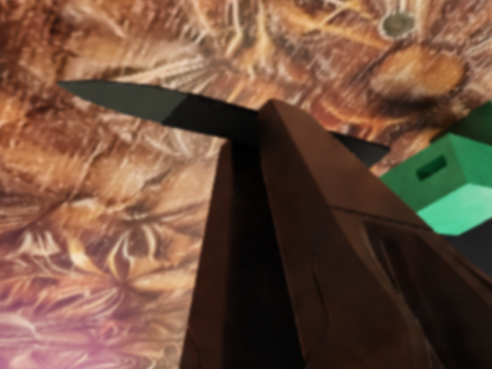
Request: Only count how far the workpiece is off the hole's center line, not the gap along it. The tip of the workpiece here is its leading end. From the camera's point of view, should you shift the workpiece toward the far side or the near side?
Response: The far side
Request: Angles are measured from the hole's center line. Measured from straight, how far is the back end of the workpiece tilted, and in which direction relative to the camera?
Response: 2°, toward the camera
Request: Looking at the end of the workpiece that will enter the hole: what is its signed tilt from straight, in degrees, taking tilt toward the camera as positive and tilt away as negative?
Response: -2°
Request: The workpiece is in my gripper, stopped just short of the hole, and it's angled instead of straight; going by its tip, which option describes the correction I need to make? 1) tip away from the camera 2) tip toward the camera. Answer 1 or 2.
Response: 2
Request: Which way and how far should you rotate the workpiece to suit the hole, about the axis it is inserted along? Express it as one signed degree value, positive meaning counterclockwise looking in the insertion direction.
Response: -8°
